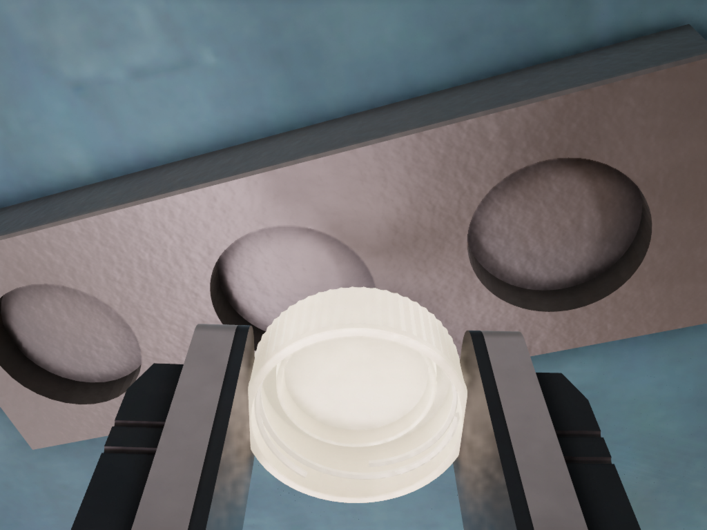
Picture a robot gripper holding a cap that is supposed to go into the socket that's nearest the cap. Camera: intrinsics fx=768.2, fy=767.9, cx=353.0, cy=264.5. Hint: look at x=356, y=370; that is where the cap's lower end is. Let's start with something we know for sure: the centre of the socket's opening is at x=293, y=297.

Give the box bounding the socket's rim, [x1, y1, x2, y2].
[210, 225, 376, 361]

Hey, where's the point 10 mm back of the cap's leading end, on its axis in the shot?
x=356, y=418

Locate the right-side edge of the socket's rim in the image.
x=375, y=310

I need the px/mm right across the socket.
5.6

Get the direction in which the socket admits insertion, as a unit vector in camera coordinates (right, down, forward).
[0.06, -0.55, 0.83]

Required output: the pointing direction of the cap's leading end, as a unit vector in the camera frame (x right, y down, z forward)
[0.00, -0.51, 0.86]

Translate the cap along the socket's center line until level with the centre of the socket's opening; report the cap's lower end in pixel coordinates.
x=365, y=259

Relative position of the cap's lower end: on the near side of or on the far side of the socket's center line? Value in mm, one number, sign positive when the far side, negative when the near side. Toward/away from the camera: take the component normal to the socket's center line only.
-10.4

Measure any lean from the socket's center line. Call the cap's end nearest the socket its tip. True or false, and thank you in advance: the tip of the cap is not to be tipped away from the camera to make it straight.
True

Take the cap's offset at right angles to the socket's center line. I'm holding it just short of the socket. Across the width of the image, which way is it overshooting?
To the right.

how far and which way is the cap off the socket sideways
11.6 mm right

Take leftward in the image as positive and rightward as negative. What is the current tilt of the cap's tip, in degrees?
3°

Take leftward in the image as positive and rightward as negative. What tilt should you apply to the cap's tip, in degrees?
-3°
